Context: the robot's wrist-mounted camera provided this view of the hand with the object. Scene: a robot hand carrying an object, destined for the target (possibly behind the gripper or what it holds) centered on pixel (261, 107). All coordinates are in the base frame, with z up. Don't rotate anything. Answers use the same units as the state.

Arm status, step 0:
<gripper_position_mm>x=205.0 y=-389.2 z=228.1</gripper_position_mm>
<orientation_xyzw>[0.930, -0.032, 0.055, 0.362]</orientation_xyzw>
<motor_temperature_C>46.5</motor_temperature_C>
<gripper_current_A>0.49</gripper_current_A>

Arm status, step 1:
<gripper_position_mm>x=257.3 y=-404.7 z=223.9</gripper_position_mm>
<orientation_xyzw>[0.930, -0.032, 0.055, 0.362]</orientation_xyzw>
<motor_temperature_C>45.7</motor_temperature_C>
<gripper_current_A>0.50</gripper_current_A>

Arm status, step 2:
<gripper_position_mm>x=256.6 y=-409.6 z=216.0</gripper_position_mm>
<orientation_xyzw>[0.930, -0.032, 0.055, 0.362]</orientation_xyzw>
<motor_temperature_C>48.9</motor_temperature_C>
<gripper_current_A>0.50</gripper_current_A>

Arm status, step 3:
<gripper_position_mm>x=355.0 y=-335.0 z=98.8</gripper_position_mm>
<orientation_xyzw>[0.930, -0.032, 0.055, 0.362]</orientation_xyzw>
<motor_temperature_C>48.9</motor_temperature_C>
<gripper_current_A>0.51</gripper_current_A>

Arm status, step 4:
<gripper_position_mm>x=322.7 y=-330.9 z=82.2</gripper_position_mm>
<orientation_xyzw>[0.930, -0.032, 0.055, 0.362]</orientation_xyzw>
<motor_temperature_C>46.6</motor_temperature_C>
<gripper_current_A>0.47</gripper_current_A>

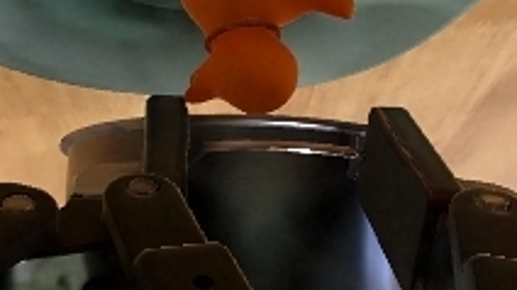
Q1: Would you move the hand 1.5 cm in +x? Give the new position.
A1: x=337.7 y=-330.9 z=82.2
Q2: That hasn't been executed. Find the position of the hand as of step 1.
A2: x=257.3 y=-404.7 z=223.9
